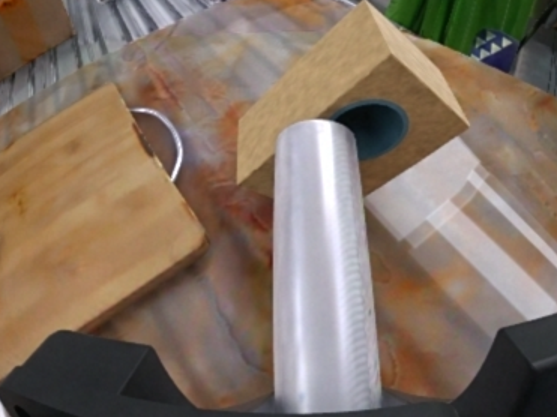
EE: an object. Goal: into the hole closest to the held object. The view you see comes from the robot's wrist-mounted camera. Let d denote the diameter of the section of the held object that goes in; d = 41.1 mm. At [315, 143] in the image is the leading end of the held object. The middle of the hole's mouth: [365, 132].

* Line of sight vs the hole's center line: 50°
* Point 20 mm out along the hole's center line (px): [374, 162]
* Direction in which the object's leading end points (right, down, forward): [-0.05, -0.81, 0.58]
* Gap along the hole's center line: 3.9 mm
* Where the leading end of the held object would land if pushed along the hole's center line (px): [314, 137]
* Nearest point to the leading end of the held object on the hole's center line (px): [367, 138]
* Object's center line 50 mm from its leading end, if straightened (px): [329, 229]

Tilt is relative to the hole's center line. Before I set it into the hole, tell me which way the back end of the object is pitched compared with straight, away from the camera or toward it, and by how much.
Away from the camera by 5°

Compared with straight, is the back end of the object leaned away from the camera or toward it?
Away from the camera

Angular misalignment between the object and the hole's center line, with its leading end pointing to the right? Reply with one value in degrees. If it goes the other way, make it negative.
6

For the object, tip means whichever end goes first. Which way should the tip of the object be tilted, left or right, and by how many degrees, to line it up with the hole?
Left, 6 degrees

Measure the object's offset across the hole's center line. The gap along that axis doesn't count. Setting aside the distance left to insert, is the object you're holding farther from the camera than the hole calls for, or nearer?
Nearer

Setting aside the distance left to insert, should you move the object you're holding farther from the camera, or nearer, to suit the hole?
Farther
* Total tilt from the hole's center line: 8°
